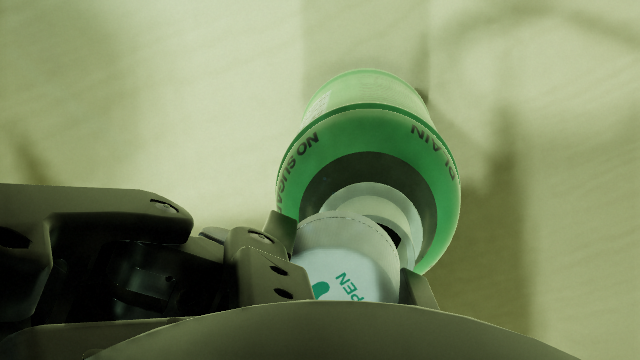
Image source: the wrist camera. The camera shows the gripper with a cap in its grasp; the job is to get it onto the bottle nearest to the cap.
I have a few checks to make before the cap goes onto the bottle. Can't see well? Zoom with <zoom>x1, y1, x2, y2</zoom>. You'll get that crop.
<zoom>230, 130, 460, 360</zoom>
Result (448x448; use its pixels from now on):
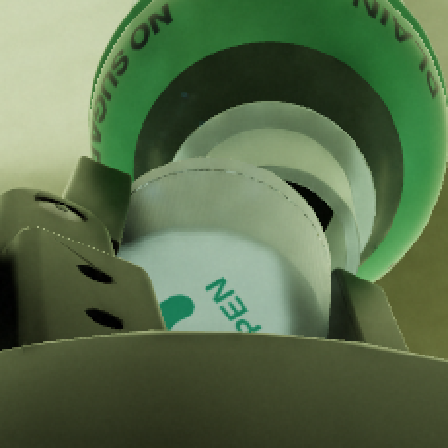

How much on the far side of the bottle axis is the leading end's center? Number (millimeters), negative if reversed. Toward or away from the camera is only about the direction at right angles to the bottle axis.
-2.8

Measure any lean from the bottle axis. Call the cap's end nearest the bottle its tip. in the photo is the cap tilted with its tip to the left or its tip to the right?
right

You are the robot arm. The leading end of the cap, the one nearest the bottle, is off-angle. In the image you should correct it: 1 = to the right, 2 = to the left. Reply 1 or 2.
2

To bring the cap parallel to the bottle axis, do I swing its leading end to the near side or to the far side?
far side

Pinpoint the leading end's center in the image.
(212,266)

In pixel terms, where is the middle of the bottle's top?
(270,251)

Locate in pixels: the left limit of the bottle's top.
(179,248)

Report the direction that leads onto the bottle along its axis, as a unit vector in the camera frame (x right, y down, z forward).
[0.06, -0.25, 0.97]

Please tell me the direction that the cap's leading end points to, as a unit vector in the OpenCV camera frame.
[0.10, -0.32, 0.94]

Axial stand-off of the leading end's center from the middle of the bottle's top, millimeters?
13.5 mm

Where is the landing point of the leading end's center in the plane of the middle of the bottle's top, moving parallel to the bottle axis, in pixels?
(215,231)
